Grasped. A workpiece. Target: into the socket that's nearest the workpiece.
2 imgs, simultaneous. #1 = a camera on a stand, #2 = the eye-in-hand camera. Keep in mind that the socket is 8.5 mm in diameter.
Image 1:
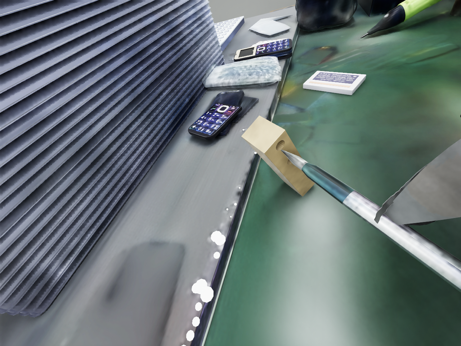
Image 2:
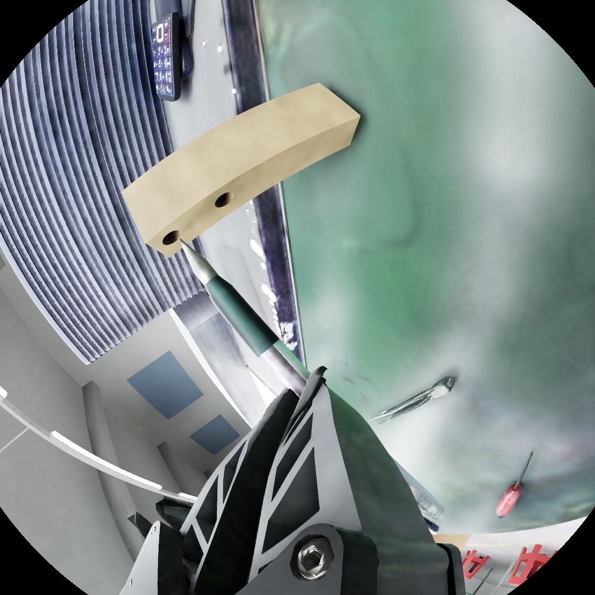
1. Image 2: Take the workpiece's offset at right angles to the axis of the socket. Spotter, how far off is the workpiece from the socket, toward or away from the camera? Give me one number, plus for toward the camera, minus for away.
-1.5 mm

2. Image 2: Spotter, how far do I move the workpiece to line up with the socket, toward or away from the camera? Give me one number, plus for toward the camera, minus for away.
+1.5 mm

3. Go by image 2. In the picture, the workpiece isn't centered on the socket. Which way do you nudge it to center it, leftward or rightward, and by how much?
Leftward, 2.5 mm

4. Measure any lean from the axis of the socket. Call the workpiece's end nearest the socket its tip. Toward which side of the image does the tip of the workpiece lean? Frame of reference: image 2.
Left

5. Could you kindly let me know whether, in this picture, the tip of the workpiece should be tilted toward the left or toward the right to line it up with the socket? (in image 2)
The tip should be tilted toward the right.
